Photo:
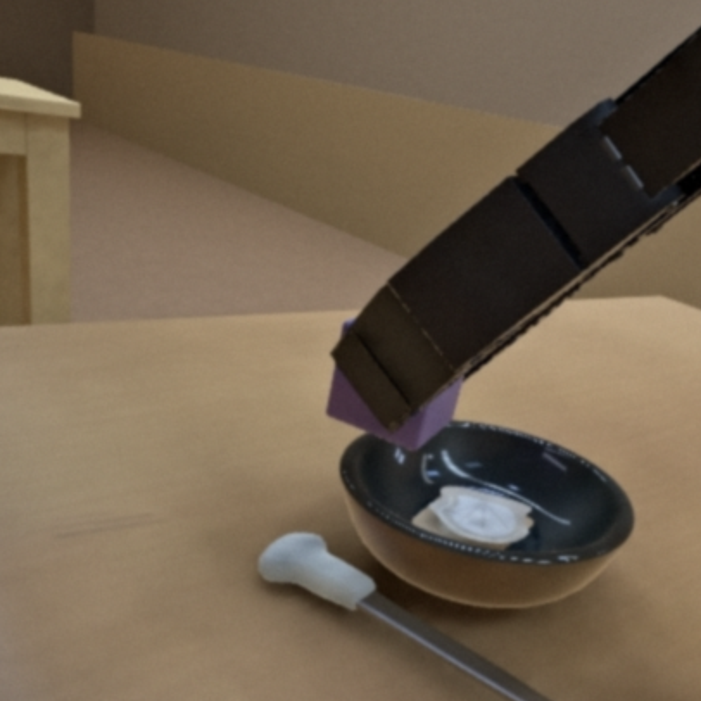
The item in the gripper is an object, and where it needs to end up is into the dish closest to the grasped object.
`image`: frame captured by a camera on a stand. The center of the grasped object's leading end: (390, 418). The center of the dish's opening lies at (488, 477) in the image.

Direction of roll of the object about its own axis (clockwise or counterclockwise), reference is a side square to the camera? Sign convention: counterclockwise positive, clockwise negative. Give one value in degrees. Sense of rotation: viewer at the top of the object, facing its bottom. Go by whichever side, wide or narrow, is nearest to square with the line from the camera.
-21

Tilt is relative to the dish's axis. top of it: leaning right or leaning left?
right

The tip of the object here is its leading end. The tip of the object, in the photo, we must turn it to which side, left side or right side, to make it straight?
right

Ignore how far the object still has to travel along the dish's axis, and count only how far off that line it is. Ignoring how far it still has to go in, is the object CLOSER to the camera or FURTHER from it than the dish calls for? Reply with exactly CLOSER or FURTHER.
CLOSER

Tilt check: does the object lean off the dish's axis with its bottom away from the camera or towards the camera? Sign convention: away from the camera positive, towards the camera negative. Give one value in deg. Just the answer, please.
2

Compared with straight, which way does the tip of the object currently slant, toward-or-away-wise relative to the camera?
Away from the camera
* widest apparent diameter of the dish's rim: 267 px
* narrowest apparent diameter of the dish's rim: 117 px
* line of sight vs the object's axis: 65 degrees
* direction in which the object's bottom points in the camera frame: [-0.24, 0.89, 0.39]
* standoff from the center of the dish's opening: 20.1 mm
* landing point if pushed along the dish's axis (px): (381, 478)
